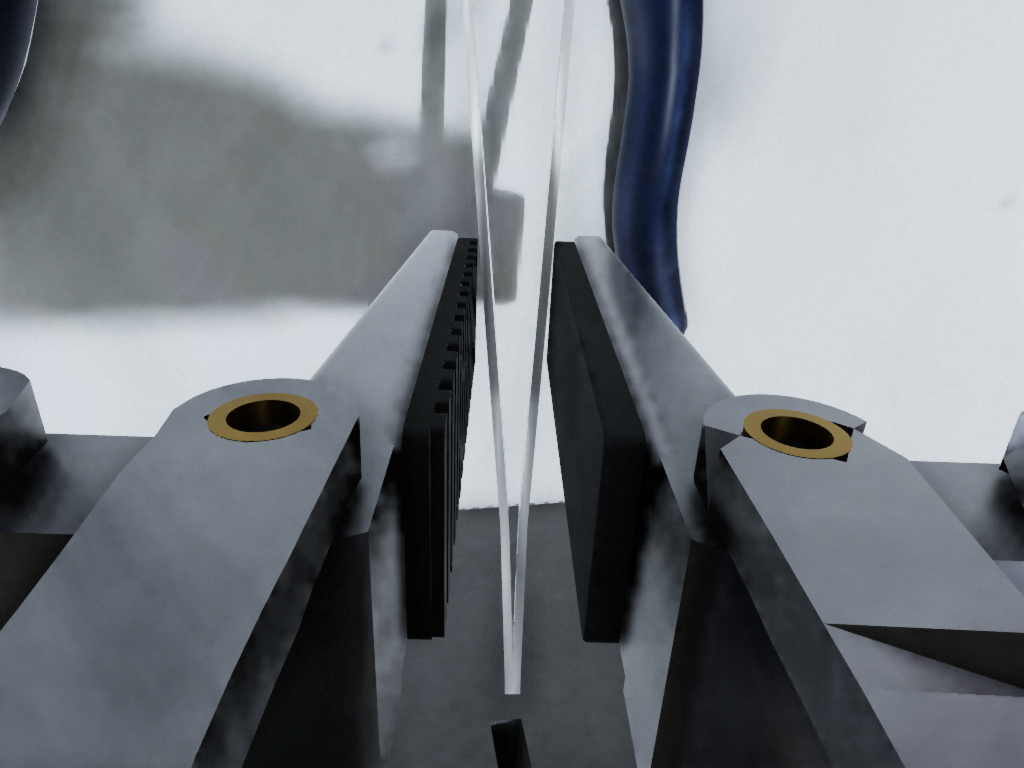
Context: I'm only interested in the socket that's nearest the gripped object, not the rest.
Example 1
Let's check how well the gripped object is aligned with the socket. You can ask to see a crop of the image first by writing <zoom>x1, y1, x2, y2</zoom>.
<zoom>330, 428, 670, 768</zoom>
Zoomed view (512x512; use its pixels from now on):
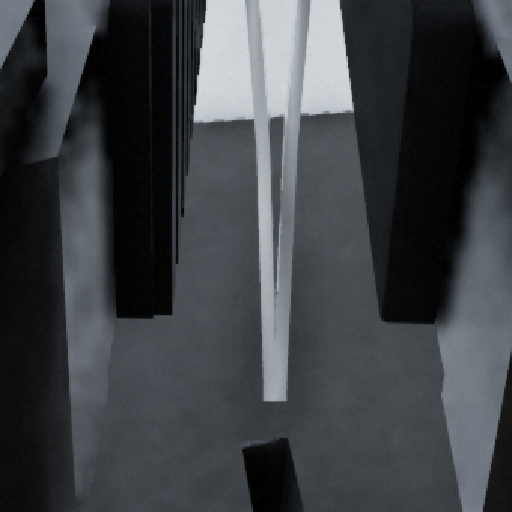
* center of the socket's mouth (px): [271, 476]
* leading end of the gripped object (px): [274, 384]
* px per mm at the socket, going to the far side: 8.7
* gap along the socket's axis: 3 mm
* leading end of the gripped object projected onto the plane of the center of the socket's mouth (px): [273, 403]
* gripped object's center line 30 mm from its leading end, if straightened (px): [294, 188]
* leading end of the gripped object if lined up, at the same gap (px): [273, 457]

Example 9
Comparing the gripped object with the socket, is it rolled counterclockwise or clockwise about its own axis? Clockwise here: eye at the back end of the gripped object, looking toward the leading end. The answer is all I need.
clockwise

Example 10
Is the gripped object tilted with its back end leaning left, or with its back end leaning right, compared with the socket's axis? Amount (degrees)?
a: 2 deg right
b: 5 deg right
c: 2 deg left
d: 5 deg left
d

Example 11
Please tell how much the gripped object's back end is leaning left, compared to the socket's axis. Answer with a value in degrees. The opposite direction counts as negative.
+5

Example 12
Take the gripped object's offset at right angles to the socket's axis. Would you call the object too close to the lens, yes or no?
No

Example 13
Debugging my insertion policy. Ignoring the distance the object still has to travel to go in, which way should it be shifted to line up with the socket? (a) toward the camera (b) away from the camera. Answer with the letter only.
a

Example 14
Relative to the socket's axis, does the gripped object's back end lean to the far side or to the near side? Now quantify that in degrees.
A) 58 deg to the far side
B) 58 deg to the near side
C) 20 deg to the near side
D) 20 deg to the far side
D

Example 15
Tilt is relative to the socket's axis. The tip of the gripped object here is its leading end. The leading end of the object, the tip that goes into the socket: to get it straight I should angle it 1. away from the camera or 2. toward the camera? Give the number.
1
